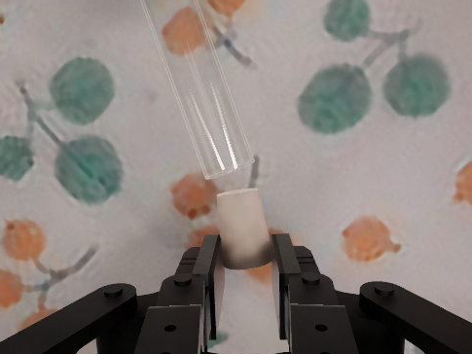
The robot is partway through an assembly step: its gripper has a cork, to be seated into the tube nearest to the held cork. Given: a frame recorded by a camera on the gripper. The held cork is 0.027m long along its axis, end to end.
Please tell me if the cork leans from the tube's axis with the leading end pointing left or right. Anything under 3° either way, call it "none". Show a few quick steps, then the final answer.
Leading end at (237, 191)
20 mm back along its center line: (245, 243)
If it were straight, that would be at (255, 241)
The difference has a component of 10.2 px left
At about 2.66 px/mm, that's 10.2 / 2.66 = 3.8 mm
Its rear end leans asin(3.8 / 20) = 11° that way, so its leading end points right
=> right

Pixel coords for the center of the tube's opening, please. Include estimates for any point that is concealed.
(230, 170)

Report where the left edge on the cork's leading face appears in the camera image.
(216, 194)

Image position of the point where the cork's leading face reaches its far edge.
(236, 189)

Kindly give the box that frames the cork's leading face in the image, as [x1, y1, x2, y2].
[216, 187, 258, 195]

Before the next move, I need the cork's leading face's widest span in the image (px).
43 px

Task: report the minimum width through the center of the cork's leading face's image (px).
5 px

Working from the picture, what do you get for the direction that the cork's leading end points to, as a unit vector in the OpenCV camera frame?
[-0.15, -0.99, -0.06]

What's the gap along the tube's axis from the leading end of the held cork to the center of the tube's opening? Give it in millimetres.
8.3 mm

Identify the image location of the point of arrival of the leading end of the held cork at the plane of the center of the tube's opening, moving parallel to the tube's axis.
(230, 170)

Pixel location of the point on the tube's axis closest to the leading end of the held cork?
(237, 191)

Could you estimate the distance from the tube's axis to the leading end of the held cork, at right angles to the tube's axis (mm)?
0.5 mm
